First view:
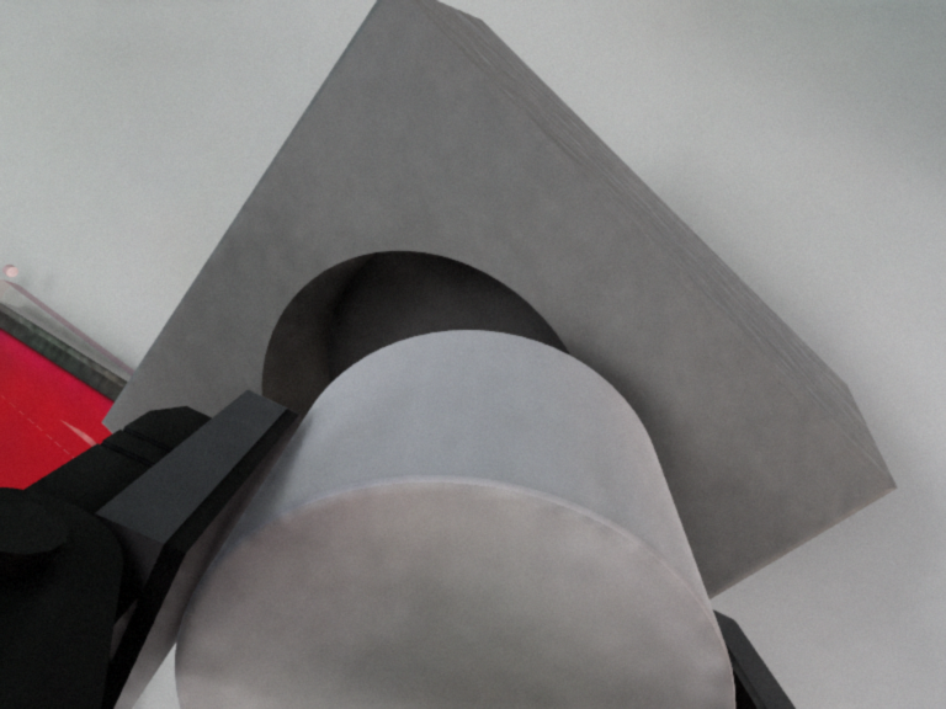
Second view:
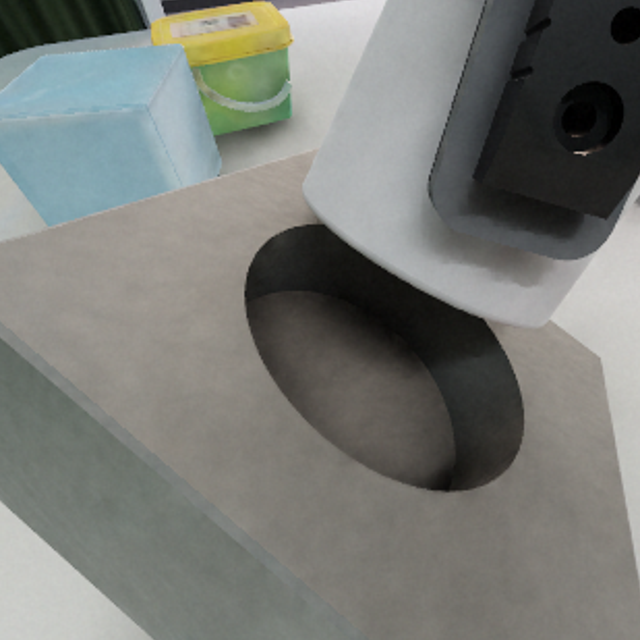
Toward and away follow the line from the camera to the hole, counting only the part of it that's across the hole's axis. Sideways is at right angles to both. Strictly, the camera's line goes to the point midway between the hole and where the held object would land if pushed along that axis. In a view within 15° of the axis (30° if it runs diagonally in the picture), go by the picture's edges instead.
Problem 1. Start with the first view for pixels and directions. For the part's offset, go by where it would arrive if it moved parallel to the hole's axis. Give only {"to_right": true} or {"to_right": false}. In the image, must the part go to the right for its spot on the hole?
{"to_right": false}
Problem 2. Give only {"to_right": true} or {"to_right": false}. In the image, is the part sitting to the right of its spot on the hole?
{"to_right": true}
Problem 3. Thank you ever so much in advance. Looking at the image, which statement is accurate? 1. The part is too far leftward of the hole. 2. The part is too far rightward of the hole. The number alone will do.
2
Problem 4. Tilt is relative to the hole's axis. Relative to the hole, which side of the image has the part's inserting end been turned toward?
Left
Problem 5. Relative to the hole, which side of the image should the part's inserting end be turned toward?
Right
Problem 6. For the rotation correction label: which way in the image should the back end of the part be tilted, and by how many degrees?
Left, 14°
